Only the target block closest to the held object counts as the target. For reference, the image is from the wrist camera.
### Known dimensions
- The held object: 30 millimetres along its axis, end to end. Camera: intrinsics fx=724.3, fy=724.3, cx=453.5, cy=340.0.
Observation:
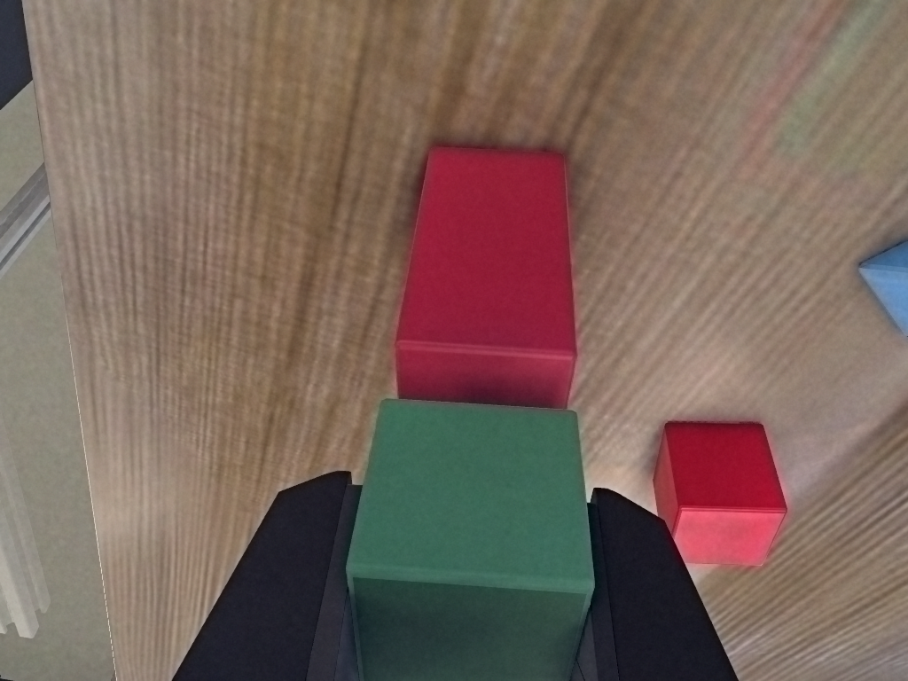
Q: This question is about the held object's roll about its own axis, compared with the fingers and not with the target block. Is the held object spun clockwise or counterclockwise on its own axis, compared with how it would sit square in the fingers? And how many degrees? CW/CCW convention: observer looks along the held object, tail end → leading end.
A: counterclockwise, 1 degree

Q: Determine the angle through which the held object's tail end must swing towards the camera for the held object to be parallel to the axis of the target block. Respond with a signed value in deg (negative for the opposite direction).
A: -6

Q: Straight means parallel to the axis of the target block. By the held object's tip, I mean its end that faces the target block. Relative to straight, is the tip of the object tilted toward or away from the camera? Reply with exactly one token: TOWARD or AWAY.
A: AWAY

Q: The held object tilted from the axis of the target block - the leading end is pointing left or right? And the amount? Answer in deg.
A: 0 degrees

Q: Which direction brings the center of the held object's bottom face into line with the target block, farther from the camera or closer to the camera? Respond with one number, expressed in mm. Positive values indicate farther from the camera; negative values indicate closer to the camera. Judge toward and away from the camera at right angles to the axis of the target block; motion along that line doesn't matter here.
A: -0.9

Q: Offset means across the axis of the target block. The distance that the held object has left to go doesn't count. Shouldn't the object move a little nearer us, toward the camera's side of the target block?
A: Yes
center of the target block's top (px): (481, 409)
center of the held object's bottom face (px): (474, 467)
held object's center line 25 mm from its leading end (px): (466, 610)
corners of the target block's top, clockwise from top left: (392, 344), (579, 355), (557, 465), (399, 455)
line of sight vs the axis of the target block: 51 degrees
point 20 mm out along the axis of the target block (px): (475, 513)
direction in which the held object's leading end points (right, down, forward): [0.06, -0.62, 0.78]
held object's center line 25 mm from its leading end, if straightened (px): (465, 620)
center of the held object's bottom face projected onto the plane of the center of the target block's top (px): (478, 412)
